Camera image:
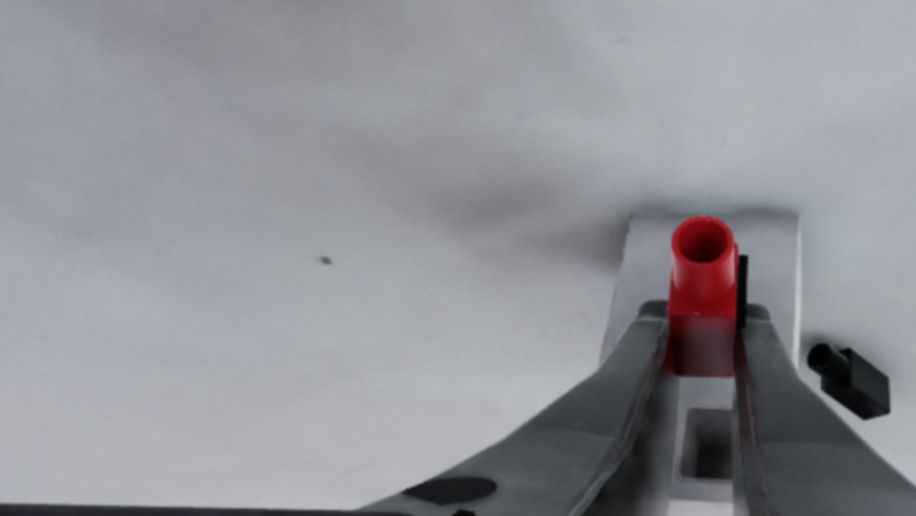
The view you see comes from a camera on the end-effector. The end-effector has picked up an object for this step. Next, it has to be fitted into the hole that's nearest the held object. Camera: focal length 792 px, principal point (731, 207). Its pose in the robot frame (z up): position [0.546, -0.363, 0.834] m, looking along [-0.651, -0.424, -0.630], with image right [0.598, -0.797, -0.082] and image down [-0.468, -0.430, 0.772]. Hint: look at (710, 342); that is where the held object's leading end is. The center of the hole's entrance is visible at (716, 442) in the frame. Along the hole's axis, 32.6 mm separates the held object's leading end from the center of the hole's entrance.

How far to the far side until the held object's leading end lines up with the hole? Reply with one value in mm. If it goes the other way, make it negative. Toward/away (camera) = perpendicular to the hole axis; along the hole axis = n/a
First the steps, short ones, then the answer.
Leading end at (710, 342), hole at (716, 442)
Gap along the axis ≈ 32.6 mm
Pushed straight in, it lands at (727, 420)
Its miss has a component of 19.1 px to the far side
Scale that way ≈ 4.51 px/mm
Offset = 19.1 / 4.51 = 4.2 mm
Final answer: -4.2

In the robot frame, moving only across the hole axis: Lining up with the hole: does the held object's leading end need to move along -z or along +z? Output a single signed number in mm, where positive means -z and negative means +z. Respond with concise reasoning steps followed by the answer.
Move right ≈ -3.3 mm, along [0.64, -0.71, -0.30]
Move to the far side ≈ -4.2 mm, along [-0.20, 0.22, -0.95]
z: -3.3 × -0.3 + -4.2 × -0.95 = 5.0 mm
Final answer: -5.0

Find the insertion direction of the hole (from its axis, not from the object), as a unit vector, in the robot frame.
[-0.74, -0.67, 0.00]

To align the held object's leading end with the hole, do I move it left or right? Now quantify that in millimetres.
3.3 mm left

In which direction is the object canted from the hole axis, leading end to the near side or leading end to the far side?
Far side

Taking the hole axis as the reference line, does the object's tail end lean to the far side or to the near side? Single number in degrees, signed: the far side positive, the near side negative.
-5

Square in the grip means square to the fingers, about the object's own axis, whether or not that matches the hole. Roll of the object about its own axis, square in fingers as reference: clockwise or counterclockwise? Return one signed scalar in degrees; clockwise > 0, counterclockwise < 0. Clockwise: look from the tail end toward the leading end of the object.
1

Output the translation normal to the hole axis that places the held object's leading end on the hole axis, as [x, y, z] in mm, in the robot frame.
[-1.3, 1.4, 5.0]

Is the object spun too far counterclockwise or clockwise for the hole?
Counterclockwise

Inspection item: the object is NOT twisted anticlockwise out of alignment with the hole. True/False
False

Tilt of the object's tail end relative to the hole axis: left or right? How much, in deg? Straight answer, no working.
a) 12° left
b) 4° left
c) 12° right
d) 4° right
d

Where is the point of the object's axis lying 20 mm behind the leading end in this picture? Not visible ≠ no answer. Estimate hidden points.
(709, 286)

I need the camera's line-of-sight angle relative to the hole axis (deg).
24

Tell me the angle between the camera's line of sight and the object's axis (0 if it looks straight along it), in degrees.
26

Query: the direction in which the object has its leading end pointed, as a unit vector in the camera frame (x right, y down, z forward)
[-0.01, 0.58, 0.81]

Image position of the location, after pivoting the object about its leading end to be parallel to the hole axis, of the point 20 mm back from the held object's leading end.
(697, 279)
